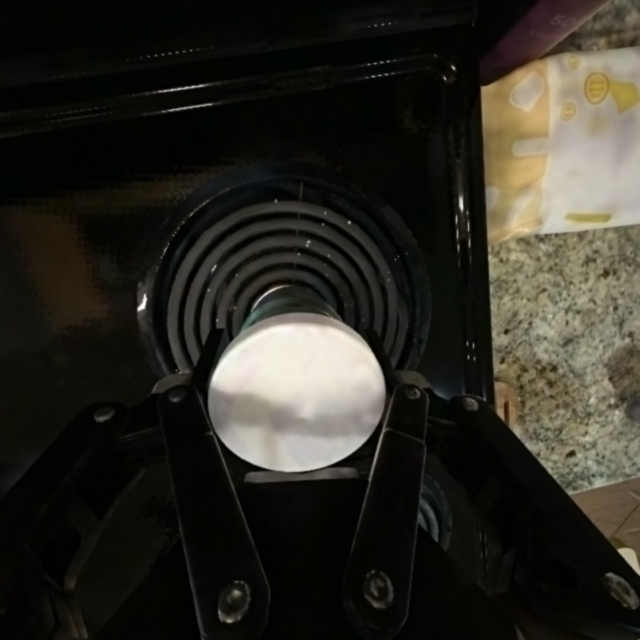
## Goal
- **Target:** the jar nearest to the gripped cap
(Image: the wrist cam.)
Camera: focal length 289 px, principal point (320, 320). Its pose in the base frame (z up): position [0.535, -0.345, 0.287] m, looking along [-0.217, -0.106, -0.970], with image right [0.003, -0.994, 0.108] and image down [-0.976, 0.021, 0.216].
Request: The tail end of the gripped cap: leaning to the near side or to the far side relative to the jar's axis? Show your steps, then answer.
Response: If it were straight, the gripped cap would be seen about 26° from end-on
It's seen about 34° from end-on
Its tail end leans 34 - 26 = 8° to the far side, so its leading end points to the near side
Final answer: Far side
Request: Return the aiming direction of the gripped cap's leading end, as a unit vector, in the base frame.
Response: [0.14, -0.02, -0.99]
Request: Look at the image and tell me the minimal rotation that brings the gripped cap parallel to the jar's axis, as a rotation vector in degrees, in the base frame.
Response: [1, 8, 0]
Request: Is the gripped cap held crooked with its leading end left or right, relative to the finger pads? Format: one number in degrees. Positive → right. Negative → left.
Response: 1
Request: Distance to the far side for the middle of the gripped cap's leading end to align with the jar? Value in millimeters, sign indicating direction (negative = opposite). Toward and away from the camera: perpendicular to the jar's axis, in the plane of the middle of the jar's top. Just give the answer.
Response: 0.2
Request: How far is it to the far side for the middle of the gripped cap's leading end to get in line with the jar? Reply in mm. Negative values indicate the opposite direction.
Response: 0.2
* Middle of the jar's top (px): (295, 363)
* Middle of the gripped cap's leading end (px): (298, 389)
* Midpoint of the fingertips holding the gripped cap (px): (296, 337)
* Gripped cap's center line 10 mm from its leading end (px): (298, 404)
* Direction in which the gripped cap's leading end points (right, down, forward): [-0.08, -0.35, 0.93]
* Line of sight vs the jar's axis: 21 degrees
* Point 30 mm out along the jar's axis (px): (296, 389)
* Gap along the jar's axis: 29.8 mm
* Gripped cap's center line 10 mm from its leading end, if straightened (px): (299, 401)
